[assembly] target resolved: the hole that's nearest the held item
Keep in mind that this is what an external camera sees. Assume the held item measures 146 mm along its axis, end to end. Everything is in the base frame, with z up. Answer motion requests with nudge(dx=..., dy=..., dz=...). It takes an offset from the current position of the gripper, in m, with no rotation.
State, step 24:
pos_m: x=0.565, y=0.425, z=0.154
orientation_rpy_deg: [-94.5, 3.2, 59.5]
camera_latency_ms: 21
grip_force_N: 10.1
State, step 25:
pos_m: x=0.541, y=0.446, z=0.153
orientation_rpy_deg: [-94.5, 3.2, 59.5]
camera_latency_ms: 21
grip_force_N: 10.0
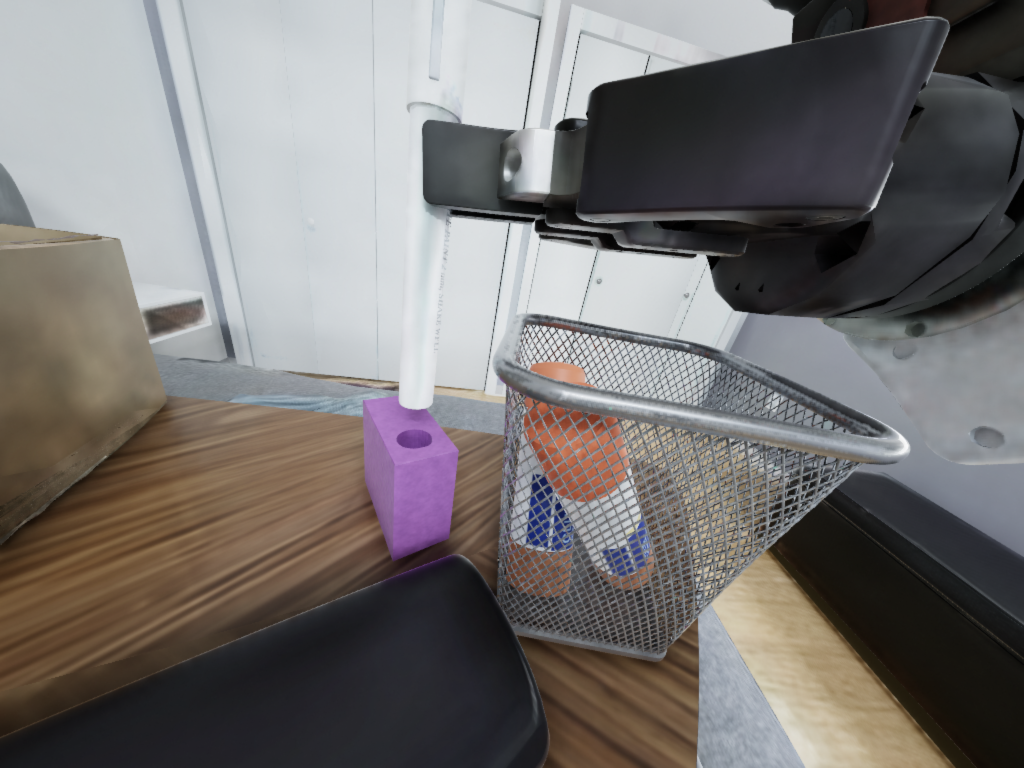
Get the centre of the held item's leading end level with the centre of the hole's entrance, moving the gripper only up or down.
nudge(dx=0.000, dy=0.000, dz=-0.017)
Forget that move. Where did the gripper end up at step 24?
x=0.565, y=0.425, z=0.154
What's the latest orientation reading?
[-94.5, 3.2, 59.5]
